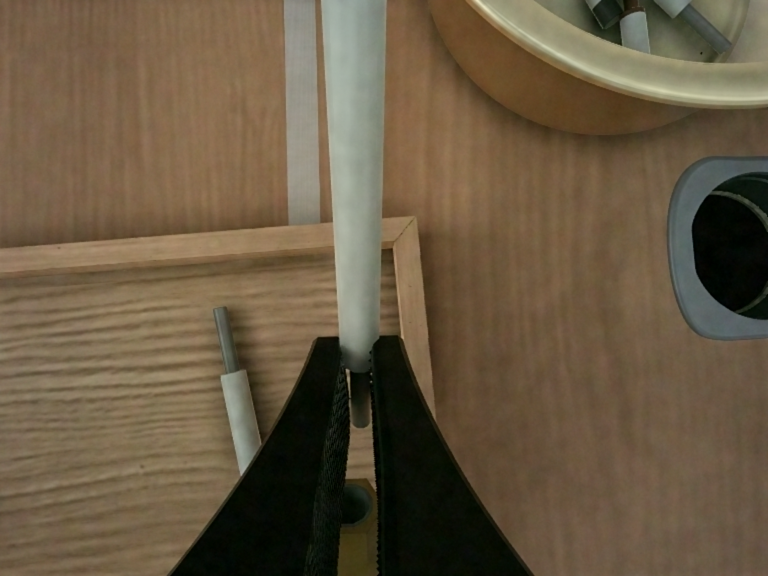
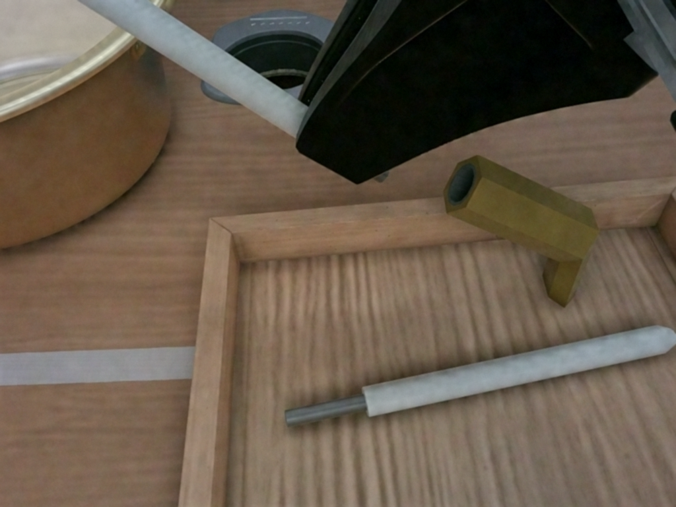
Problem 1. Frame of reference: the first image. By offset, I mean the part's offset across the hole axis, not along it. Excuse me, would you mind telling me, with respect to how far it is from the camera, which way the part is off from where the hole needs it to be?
Too far from the camera
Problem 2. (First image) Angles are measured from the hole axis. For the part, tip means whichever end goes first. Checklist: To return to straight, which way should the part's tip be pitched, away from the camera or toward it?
The tip should be pitched 9.5° toward the camera.
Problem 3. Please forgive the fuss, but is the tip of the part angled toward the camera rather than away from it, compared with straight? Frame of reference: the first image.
No
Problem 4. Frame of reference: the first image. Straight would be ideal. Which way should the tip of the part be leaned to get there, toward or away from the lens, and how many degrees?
Toward the lens, 9.5°
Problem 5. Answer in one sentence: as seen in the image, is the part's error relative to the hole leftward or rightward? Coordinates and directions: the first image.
Its error is rightward.
